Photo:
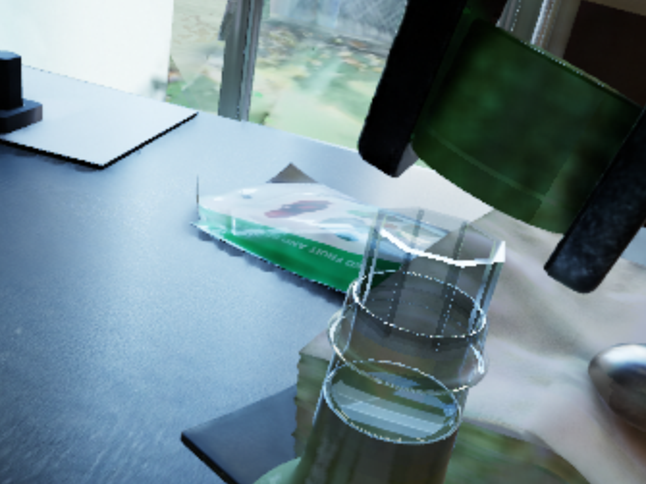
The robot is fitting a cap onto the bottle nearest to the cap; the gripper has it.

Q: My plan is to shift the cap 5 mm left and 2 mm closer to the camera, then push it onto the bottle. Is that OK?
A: Not yet. Swing the cap's back end 12.4 degrees left and 4.7 degrees closer to the camera, pivoting on its leading end. Then make that move, and slide it straight on.

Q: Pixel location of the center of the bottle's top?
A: (439, 234)

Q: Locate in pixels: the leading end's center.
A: (492, 186)

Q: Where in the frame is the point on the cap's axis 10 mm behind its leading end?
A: (529, 119)

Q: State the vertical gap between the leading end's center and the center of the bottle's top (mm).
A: 8

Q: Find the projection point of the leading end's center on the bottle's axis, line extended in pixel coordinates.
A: (454, 179)

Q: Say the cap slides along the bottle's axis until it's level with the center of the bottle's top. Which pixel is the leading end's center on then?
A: (475, 240)

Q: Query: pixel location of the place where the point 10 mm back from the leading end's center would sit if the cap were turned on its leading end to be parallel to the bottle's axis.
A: (514, 114)
